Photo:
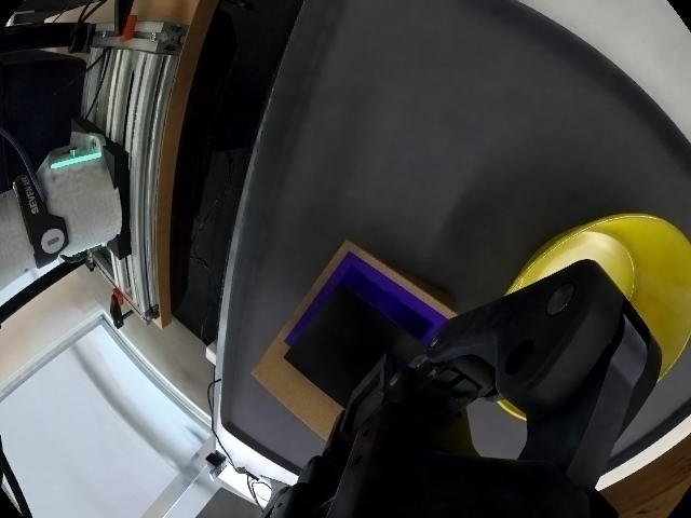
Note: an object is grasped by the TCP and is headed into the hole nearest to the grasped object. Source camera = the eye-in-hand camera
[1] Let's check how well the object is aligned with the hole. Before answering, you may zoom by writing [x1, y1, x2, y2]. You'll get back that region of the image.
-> [190, 238, 470, 518]
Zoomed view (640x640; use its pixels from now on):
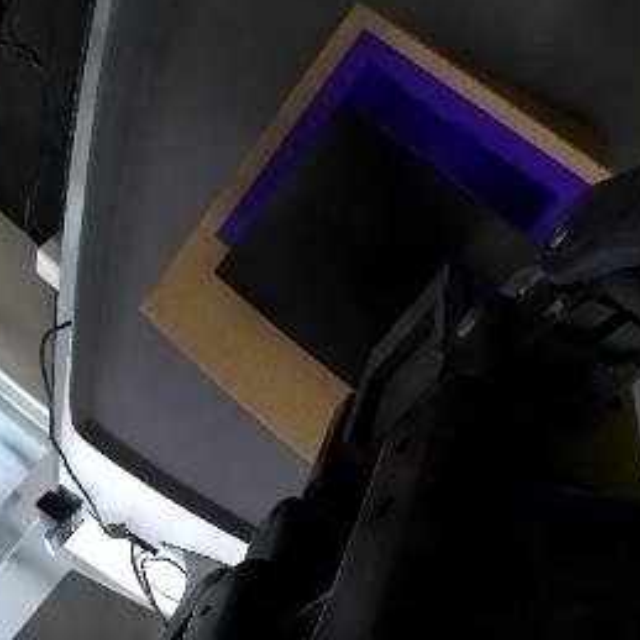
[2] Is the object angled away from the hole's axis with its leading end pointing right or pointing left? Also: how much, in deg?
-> 6 degrees left
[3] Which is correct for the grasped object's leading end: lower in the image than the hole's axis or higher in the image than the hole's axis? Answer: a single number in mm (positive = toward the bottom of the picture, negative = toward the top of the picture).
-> 11
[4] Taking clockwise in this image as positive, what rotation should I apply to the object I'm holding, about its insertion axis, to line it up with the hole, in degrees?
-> -2°
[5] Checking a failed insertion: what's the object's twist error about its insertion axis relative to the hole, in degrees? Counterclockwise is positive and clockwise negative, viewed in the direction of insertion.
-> -2°
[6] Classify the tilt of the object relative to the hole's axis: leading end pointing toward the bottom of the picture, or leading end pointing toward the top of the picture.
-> up
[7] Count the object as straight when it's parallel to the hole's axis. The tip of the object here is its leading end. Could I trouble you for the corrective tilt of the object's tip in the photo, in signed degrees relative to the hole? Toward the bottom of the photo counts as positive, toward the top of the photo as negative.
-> +10°
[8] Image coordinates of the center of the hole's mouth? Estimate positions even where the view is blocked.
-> (396, 218)
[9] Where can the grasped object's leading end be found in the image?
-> (372, 261)
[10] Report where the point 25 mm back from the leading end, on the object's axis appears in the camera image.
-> (358, 292)
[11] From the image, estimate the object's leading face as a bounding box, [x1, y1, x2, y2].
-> [215, 97, 540, 407]
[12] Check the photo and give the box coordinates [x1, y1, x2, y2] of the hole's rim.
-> [244, 61, 561, 376]
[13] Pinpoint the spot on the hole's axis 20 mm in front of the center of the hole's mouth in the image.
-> (380, 221)
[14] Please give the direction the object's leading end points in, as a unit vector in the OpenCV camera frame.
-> [0.15, 0.06, 0.99]
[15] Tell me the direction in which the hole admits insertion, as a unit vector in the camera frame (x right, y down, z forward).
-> [0.25, 0.22, 0.94]
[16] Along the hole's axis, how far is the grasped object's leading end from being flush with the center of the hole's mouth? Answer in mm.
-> Can't tell exactly when looking along the axis: roughly 6 to 25 mm. A side view would help.
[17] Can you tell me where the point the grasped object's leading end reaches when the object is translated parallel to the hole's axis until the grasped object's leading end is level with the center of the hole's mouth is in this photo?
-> (381, 258)
